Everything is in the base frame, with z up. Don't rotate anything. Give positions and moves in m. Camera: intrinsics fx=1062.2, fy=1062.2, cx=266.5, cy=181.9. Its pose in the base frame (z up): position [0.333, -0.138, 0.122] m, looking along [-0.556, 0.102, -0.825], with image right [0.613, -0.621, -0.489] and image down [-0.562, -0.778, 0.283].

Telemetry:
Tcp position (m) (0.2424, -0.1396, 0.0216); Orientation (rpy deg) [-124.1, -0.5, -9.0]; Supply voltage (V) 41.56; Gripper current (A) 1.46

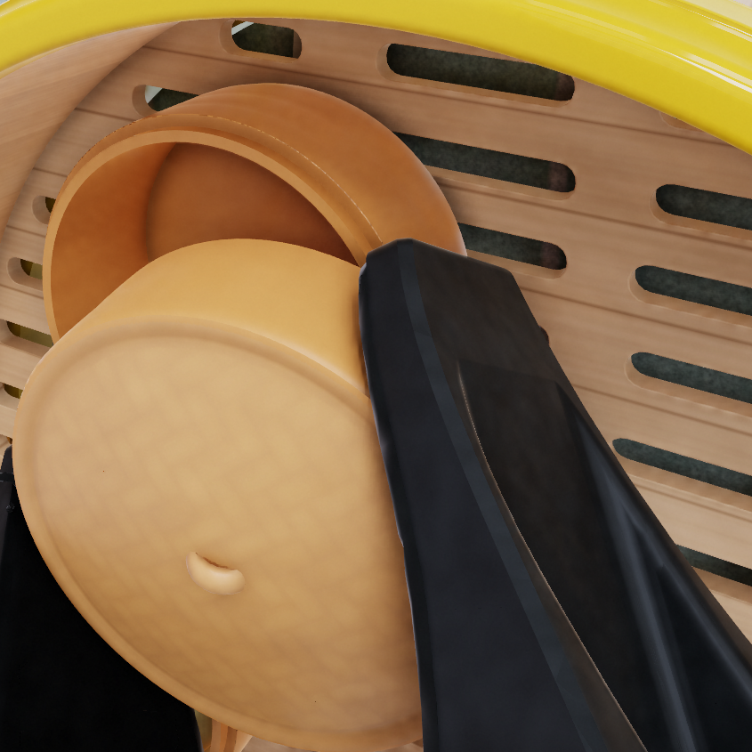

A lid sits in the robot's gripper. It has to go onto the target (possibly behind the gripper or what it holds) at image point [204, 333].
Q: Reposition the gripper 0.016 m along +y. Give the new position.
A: (0.2424, -0.1236, 0.0216)
